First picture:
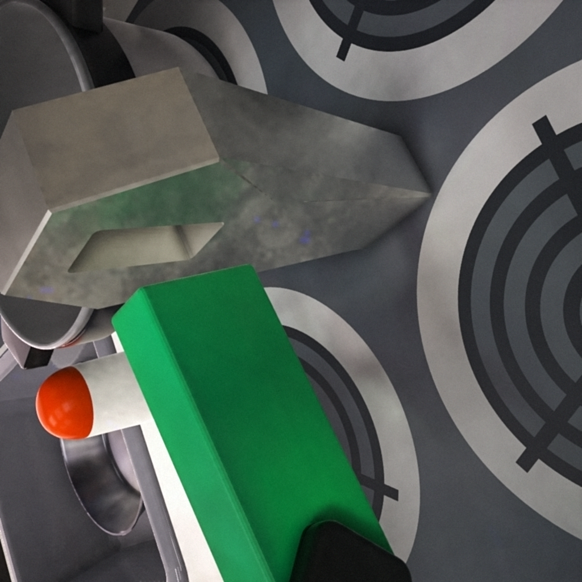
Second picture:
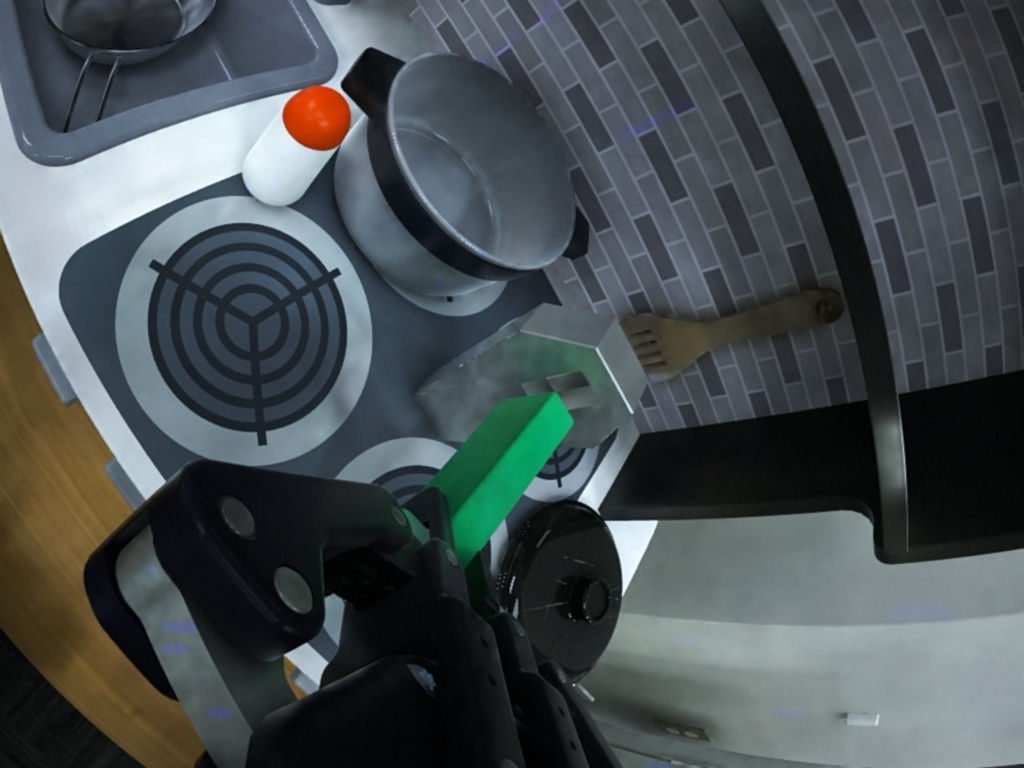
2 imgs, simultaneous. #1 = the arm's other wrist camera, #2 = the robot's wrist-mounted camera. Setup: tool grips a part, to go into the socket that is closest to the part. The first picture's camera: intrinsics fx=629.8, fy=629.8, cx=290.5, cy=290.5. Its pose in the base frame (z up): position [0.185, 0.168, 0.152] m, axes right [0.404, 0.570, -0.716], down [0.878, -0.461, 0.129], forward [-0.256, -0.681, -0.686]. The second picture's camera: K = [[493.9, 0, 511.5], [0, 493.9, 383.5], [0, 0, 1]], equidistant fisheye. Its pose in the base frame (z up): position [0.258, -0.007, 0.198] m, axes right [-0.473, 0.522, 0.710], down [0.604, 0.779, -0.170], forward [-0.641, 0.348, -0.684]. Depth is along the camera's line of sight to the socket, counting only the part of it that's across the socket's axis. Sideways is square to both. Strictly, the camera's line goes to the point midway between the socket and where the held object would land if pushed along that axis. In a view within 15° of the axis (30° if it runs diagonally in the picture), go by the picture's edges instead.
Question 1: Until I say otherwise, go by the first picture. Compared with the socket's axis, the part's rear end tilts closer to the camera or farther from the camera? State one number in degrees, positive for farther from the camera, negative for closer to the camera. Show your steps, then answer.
If it were straight, the part would be seen about 71° from end-on
It's seen about 74° from end-on
Its rear end leans 74 - 71 = 3° farther from the camera, so its leading end points closer to the camera
Answer: 3

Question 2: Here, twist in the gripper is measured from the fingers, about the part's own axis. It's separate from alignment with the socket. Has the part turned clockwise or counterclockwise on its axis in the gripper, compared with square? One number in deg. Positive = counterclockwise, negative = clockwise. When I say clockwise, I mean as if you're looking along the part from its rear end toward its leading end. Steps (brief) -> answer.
Across its leading end, its midline runs from (121, 302) to (235, 276)
Square in the fingers, that would run from (120, 304) to (237, 274)
So it's rolled about 3° clockwise
Answer: -3

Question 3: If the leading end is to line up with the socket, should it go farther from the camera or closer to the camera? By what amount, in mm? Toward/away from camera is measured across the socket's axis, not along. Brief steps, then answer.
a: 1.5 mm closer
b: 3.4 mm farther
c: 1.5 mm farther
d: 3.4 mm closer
The first picture: leading end at (183, 288), socket at (149, 246)
The second picture: leading end at (537, 409), socket at (559, 393)
Let g be the gap along the axis, d the offset away from the first picture's camera, and s the offset to the right in the first picture
s ≈ 3.2 mm
In the first picture it looks 10.3 mm out along the axis: 0.92 g + 0.4 d - 0.01 s = 10.3
In the second picture it looks -3.3 mm across the axis (right is positive): -1.0 d + 0.03 s = -3.3
Solving: g = 9.8 mm, d = 3.4 mm
Answer: d

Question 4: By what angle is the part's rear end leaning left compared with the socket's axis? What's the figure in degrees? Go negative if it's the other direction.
-2
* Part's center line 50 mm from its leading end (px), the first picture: (290, 521)
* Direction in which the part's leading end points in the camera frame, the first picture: [-0.44, -0.88, 0.19]
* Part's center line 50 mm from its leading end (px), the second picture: (457, 509)
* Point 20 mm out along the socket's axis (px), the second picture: (535, 428)
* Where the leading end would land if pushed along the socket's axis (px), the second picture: (548, 393)
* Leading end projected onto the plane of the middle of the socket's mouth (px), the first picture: (166, 247)

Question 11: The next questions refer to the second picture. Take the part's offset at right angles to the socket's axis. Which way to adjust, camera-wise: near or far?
Near.
